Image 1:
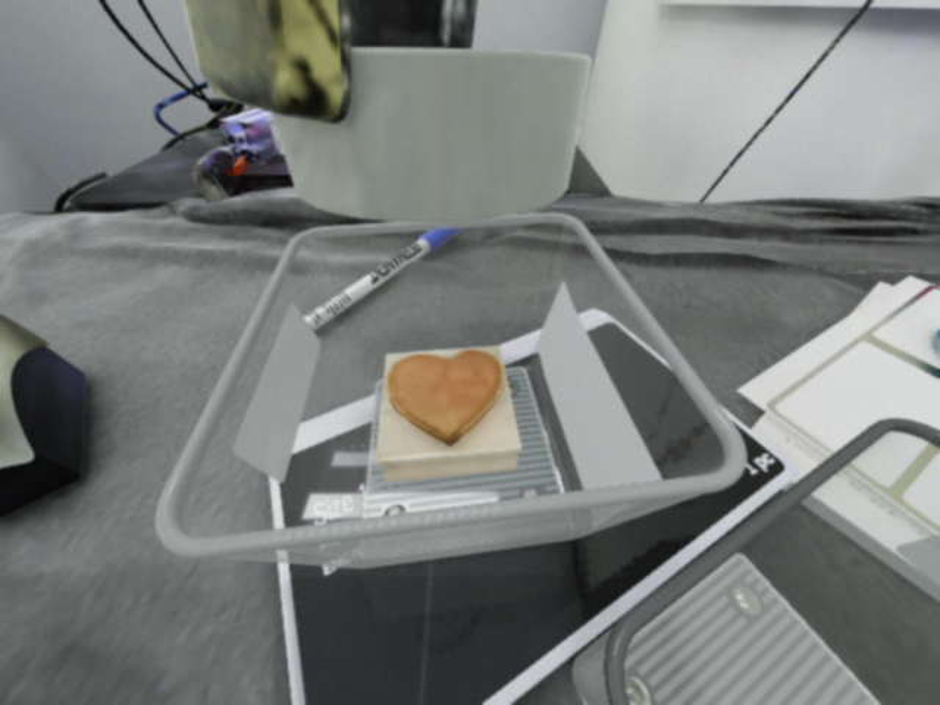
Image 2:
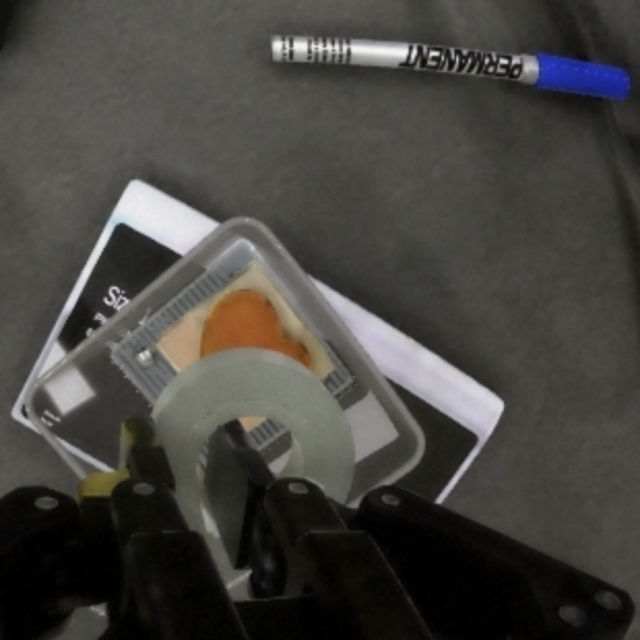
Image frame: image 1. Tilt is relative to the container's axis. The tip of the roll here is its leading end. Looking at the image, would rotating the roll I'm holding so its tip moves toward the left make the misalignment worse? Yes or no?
Yes
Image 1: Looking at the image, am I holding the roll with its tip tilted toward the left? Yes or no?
Yes
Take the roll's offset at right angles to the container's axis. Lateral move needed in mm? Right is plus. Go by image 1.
1.0 mm
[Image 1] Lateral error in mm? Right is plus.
-1.0 mm
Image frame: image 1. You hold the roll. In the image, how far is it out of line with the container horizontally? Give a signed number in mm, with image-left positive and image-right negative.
+1.0 mm
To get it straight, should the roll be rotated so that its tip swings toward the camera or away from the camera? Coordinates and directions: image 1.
Away from the camera
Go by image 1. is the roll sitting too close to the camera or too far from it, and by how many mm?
too far from the camera, 9.0 mm
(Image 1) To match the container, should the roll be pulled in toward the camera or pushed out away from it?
Pulled in
